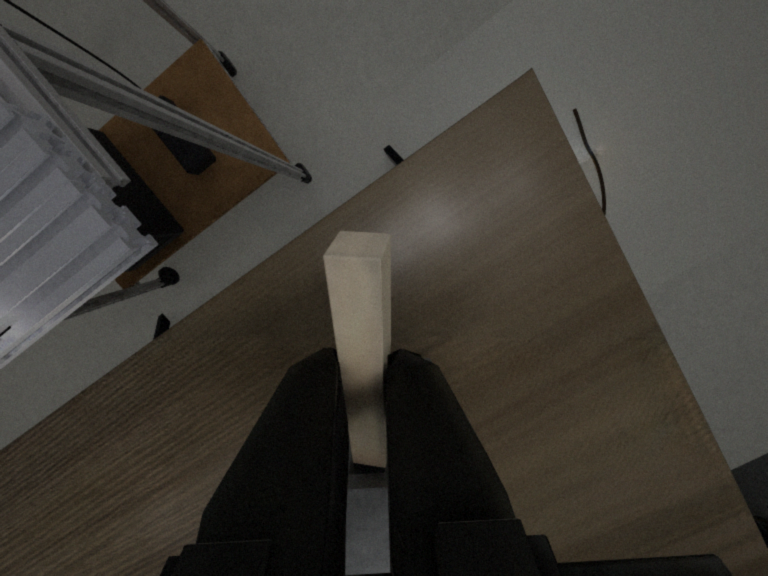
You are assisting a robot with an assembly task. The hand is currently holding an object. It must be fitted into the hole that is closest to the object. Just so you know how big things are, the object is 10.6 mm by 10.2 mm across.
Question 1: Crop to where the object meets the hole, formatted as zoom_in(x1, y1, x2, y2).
zoom_in(260, 330, 460, 530)
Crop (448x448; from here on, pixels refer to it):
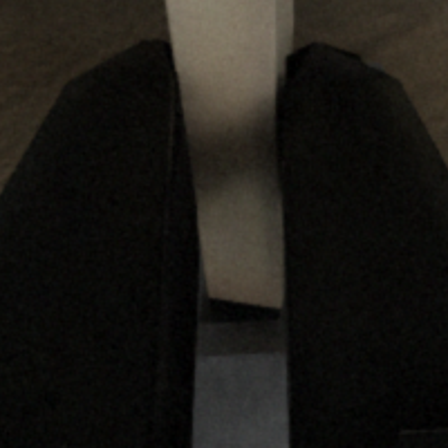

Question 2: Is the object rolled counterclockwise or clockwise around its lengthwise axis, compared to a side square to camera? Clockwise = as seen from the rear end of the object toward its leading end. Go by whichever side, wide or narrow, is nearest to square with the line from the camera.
Clockwise

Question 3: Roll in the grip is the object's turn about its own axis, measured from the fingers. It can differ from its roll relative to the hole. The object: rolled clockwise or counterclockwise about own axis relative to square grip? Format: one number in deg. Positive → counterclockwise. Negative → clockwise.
-12

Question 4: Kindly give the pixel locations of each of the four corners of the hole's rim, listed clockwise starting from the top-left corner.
(206,260), (279,256), (281,319), (199,324)

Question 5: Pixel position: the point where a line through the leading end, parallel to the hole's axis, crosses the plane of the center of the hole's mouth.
(255,301)

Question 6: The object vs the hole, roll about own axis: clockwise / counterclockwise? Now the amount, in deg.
11° clockwise

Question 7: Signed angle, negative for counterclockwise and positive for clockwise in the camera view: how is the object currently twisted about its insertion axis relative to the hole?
11°

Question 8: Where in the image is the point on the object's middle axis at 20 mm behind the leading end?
(246,176)

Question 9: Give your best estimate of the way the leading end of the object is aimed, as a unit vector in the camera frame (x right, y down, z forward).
[0.02, 0.83, 0.56]

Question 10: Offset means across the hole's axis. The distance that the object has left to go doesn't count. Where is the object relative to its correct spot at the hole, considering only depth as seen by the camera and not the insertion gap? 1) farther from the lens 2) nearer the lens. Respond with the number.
2

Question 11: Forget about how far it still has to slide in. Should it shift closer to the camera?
No

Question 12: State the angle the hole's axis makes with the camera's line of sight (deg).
47

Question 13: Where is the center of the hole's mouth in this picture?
(241,288)

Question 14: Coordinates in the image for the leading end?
(252,264)

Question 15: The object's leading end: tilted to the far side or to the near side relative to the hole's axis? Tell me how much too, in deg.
20° to the far side

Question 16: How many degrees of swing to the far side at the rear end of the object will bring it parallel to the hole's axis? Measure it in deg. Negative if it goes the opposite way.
20
